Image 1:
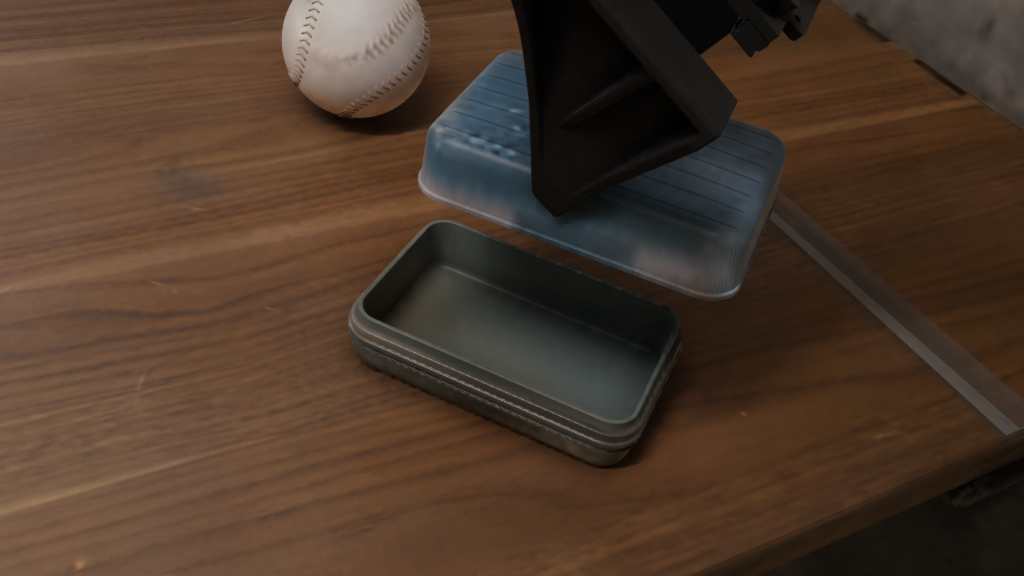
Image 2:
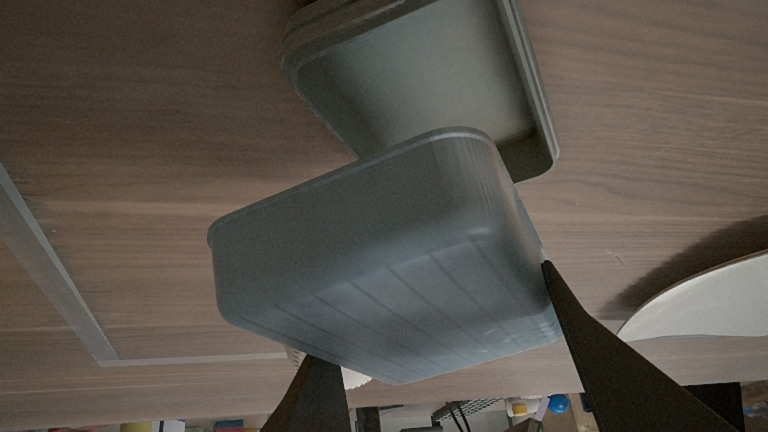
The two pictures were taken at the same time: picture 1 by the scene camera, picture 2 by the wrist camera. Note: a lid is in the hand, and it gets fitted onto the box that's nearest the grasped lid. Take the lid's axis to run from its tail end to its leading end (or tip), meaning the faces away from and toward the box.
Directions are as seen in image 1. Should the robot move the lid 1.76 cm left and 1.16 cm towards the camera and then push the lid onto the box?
No. Swing the lid's tail end 3° away from the camera, pivoting on its leading end. Then make that move, and guide it straight on.
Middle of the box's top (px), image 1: (523, 311)
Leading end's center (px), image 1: (600, 188)
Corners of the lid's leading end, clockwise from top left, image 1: (497, 89), (783, 186), (730, 311), (404, 190)
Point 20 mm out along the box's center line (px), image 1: (531, 273)
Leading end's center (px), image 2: (412, 260)
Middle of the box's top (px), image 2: (442, 129)
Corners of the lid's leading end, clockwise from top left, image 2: (184, 231), (478, 109), (559, 279), (379, 335)
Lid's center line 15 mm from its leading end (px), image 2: (421, 304)
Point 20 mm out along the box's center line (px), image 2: (451, 172)
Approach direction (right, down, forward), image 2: [-0.11, -0.86, 0.50]
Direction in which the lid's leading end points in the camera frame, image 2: [-0.17, -0.85, 0.49]
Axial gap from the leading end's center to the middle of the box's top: 5.69 cm
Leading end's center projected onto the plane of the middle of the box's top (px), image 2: (391, 122)
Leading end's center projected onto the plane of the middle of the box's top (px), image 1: (571, 303)

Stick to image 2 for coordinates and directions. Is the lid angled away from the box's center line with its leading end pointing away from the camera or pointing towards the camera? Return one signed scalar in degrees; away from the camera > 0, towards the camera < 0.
-1

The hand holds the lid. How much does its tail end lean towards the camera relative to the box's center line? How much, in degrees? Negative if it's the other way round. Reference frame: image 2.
-1

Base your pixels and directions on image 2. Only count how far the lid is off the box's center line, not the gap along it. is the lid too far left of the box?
yes
